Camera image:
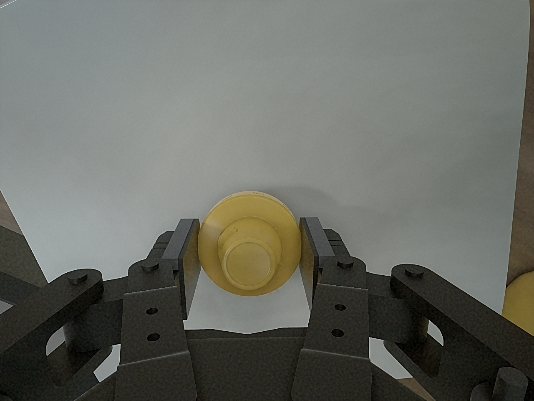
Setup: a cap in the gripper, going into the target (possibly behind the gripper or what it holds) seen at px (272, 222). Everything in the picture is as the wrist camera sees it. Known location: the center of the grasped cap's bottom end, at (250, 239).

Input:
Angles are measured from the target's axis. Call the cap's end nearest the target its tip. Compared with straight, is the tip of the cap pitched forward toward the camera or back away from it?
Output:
The tip is pitched back away from the camera.
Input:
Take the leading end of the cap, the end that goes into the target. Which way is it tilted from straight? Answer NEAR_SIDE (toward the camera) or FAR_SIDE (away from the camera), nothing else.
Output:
FAR_SIDE
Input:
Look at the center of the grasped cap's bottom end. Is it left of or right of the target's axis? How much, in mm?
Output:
Left, 9.7 mm
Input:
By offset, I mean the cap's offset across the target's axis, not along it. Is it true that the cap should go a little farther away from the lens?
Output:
No
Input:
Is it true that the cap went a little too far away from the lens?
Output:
Yes
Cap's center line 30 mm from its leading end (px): (249, 262)
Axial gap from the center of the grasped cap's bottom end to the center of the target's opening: 11.7 mm
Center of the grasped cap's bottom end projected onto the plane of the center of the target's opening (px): (250, 226)
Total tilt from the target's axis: 16°
